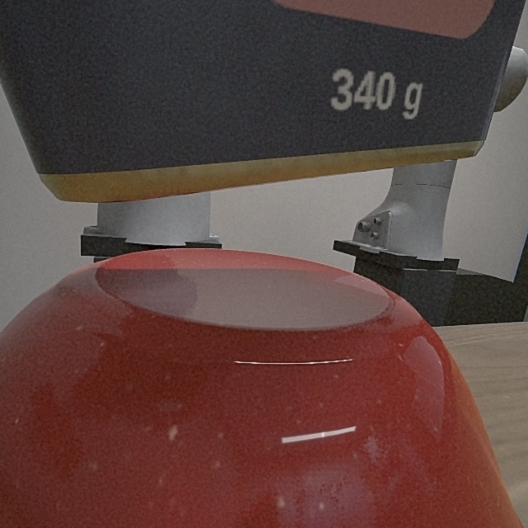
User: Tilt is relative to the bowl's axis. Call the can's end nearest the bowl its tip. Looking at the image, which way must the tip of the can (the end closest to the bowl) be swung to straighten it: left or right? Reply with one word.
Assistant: left
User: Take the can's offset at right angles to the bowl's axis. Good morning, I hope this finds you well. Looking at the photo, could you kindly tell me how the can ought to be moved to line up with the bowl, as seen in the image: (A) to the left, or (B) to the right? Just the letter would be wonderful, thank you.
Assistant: A
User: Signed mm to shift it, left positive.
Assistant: 7.2 mm
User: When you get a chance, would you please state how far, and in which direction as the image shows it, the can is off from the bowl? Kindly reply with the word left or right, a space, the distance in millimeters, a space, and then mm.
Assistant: right 7.2 mm
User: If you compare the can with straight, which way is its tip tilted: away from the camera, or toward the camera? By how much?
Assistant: Away from the camera, 13.6 degrees
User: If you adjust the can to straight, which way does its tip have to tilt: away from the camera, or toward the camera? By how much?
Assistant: Toward the camera, 13.6 degrees
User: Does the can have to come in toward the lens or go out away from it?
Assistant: out
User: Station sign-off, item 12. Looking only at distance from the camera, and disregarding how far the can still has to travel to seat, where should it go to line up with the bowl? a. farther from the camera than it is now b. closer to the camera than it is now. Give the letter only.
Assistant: a
